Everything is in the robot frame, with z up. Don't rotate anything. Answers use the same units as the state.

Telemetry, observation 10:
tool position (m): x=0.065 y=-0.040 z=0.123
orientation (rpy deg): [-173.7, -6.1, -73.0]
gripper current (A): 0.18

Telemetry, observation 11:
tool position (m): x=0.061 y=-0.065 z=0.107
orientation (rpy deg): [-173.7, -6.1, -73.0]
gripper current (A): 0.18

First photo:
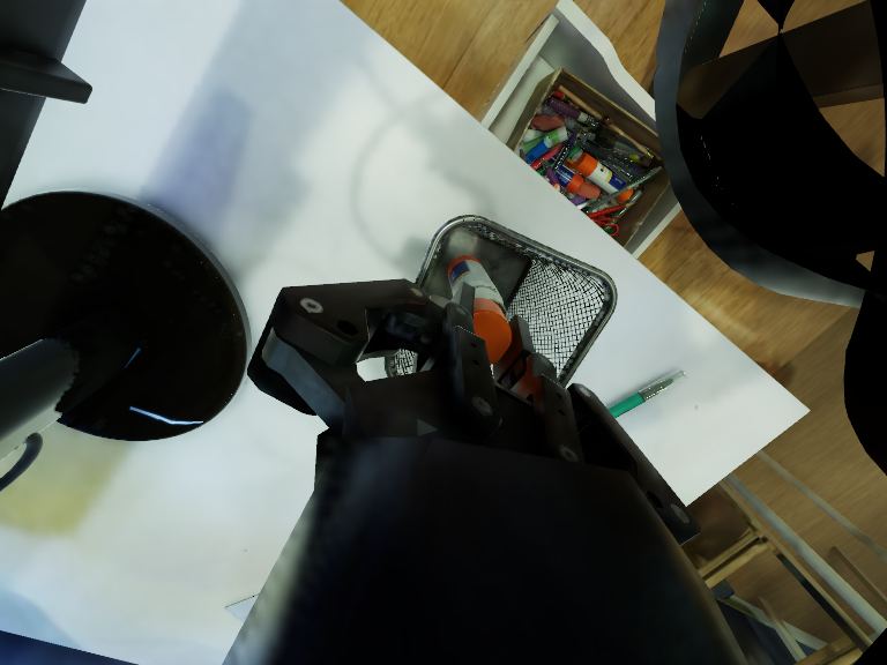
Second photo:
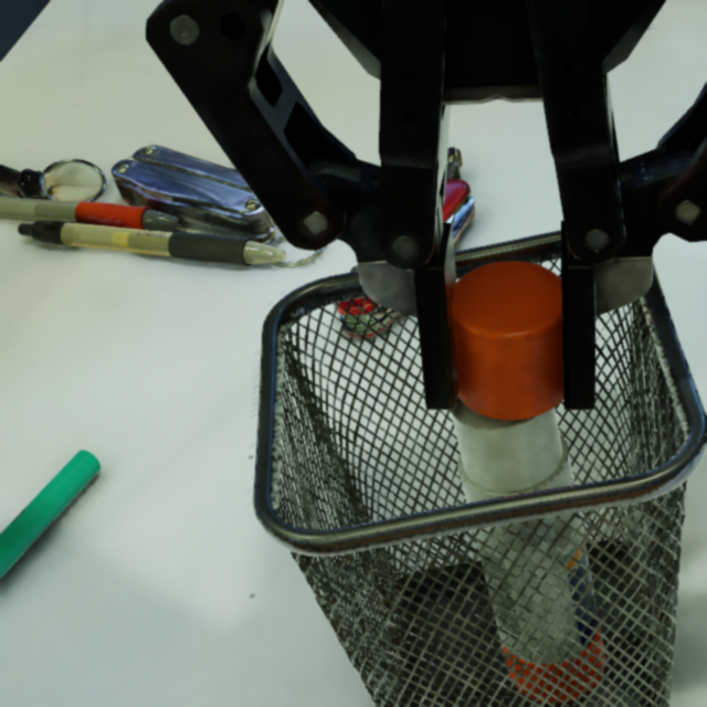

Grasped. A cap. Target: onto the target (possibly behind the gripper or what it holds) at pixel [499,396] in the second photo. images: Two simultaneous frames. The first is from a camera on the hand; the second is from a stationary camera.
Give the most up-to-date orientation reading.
[-173.7, -6.1, -73.0]
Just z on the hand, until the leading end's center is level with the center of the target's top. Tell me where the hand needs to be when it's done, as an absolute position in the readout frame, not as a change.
x=0.061 y=-0.065 z=0.105
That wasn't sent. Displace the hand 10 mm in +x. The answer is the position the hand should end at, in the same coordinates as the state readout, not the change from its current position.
x=0.071 y=-0.065 z=0.107
